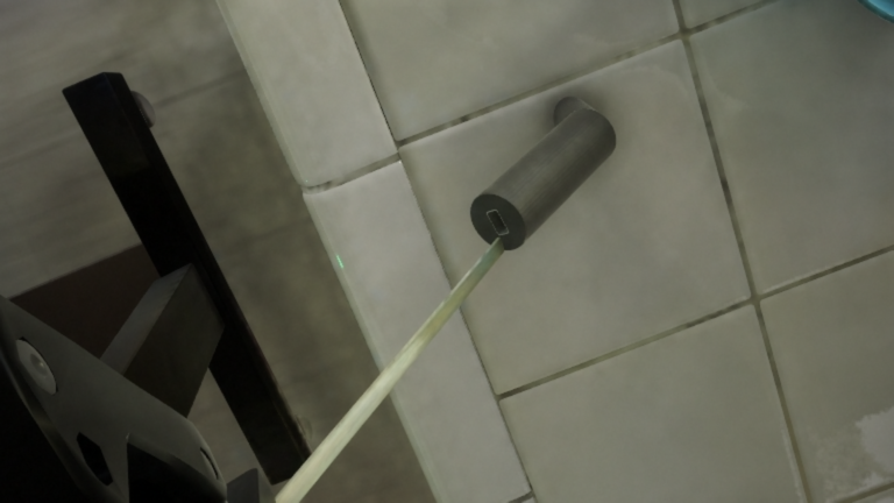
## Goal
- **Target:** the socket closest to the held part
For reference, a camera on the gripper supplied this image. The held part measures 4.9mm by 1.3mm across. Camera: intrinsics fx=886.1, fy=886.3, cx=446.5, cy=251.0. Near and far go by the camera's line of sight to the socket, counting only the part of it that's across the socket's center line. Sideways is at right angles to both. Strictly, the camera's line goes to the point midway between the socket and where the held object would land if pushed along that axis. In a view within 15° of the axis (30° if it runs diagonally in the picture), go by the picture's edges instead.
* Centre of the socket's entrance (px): (497, 222)
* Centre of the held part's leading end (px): (500, 244)
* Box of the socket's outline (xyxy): [486, 210, 508, 234]
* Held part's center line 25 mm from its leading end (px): (468, 283)
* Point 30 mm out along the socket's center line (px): (441, 275)
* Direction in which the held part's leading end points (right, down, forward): [0.41, -0.44, 0.80]
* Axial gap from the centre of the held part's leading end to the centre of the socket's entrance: 1.4 mm
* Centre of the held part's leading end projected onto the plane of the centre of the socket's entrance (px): (503, 242)
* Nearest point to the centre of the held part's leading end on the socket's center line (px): (495, 224)
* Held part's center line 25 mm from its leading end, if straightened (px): (455, 289)

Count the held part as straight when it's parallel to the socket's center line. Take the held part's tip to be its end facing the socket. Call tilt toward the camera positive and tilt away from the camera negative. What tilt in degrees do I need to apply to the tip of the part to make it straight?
+13°

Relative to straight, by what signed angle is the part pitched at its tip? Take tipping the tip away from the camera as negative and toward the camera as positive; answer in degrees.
-13°

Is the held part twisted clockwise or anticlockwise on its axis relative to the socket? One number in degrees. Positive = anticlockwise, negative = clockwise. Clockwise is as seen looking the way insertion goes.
-14

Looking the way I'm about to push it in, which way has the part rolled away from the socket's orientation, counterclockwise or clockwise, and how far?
Clockwise, 14°.

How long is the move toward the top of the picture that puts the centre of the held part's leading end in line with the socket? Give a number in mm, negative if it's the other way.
5.4

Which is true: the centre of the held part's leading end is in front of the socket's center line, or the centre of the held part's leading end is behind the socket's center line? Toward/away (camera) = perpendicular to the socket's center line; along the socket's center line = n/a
Behind

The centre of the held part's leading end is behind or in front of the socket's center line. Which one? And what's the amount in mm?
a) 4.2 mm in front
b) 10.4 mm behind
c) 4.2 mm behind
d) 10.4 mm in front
c
